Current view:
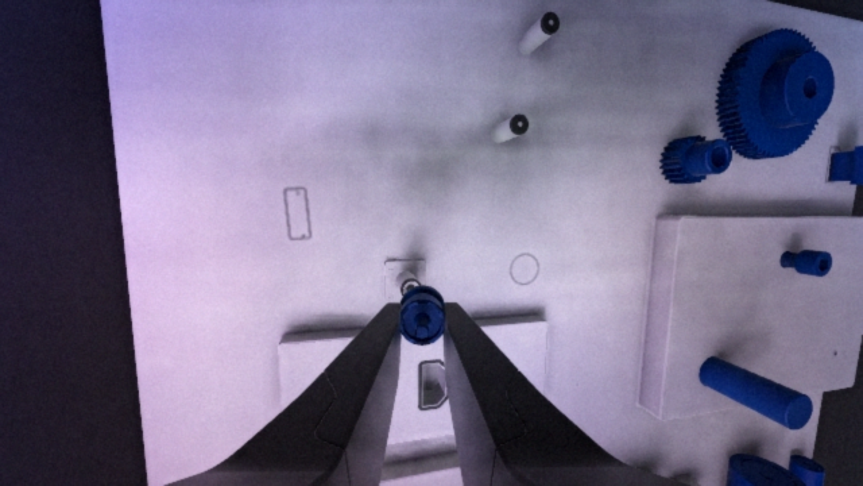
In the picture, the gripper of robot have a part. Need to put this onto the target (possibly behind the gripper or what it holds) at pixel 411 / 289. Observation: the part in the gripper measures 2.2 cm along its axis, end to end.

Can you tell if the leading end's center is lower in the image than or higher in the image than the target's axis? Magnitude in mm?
lower, 0.5 mm
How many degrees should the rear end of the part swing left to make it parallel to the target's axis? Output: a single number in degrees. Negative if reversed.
-12
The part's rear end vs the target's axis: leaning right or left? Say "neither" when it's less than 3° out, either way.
left
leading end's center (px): (422, 306)
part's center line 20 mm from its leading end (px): (422, 329)
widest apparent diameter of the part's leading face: 45 px
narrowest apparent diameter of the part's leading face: 43 px
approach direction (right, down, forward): [-0.24, -0.12, 0.96]
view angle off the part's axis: 17°
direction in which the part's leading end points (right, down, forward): [-0.03, -0.11, 0.99]
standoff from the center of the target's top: 19.8 mm
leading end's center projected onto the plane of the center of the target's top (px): (411, 291)
